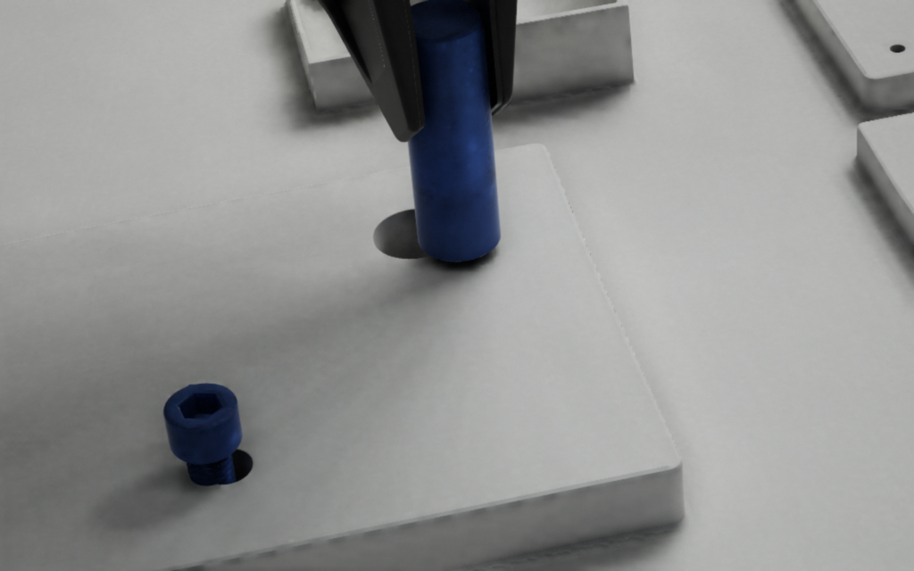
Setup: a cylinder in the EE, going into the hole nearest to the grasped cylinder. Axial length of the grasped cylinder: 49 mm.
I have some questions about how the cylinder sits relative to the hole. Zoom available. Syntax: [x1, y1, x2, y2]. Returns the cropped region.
[280, 10, 640, 370]
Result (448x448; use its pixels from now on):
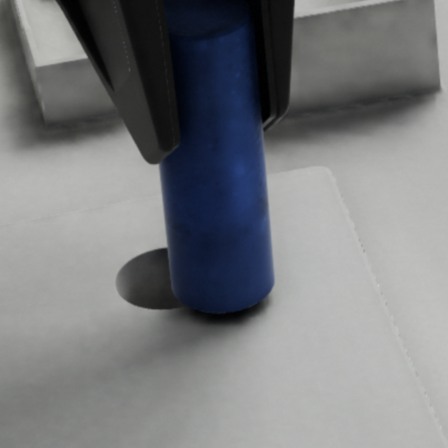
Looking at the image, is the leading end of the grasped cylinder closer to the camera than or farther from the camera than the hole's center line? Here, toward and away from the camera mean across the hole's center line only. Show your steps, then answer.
Lower end at (223, 285), hole at (167, 277)
Gap along the axis ≈ 1.8 mm
Pushed straight in, it lands at (224, 295)
Its miss has a component of 24.8 px closer to the camera
Scale that way ≈ 3.67 px/mm
Offset = 24.8 / 3.67 = 6.8 mm
Answer: Closer
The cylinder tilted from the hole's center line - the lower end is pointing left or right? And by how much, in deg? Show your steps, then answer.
Lower end at (223, 285)
30 mm back along its center line: (207, 121)
If it were straight, that would be at (203, 121)
The difference has a component of 4.4 px right
At about 6.76 px/mm, that's 4.4 / 6.76 = 0.7 mm
Its upper end leans asin(0.7 / 30) = 1° that way, so its lower end points left
Answer: Left, 1°
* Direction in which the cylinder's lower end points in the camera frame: [0.08, 0.80, 0.60]
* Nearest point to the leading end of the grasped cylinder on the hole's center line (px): (166, 267)
